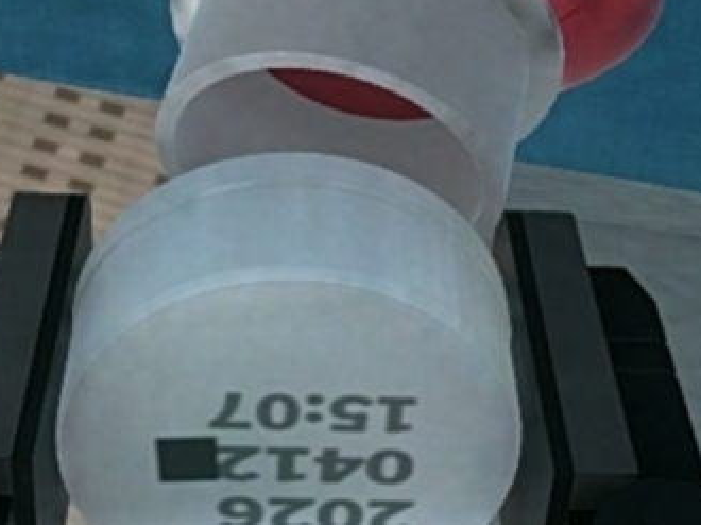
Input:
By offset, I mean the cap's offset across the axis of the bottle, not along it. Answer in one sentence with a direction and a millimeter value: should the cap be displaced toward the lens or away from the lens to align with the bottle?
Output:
It should be displaced 6.9 mm toward the lens.
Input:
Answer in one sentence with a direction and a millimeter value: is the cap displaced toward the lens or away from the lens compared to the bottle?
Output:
It is displaced 6.9 mm away from the lens.
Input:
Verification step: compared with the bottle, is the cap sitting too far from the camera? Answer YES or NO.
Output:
YES
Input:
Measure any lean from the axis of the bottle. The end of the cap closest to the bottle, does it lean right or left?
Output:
It leans left.
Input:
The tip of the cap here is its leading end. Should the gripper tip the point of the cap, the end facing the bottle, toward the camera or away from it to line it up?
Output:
Toward the camera
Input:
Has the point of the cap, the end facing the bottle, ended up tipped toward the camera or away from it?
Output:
Away from it
